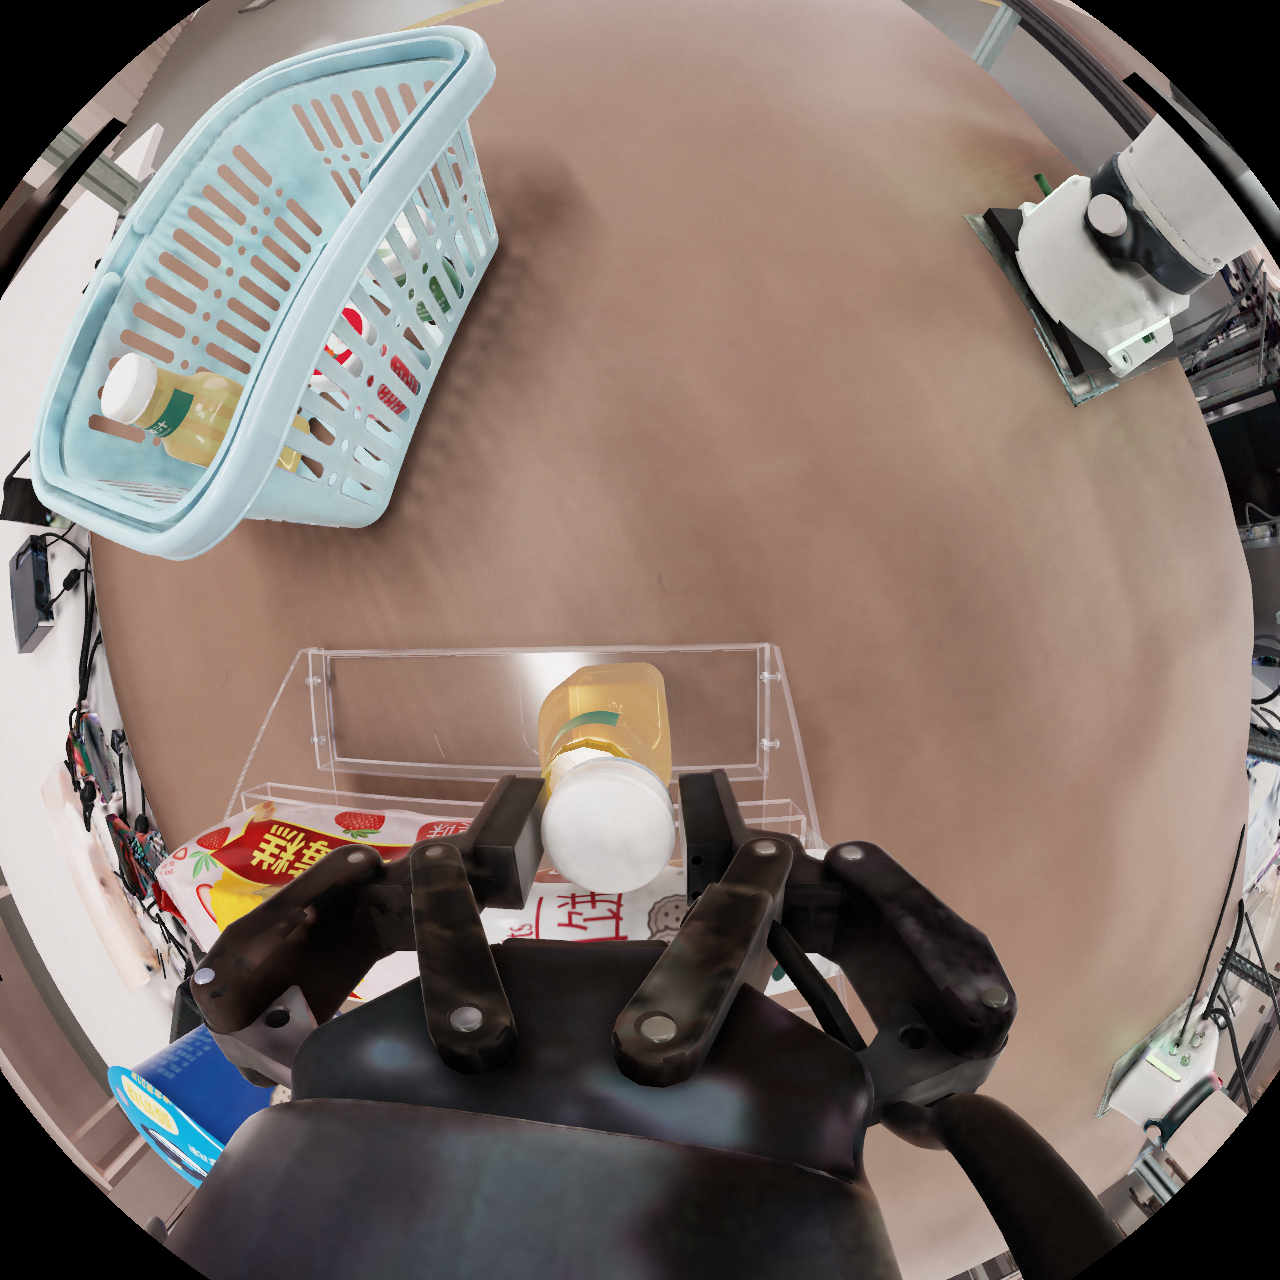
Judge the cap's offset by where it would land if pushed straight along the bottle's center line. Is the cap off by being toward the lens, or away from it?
Away from the lens, 1.1 mm.

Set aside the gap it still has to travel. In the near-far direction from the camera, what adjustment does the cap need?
Move it nearer the camera.

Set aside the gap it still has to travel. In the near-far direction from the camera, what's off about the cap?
It's too far from the camera.

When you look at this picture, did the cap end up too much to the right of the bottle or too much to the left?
right
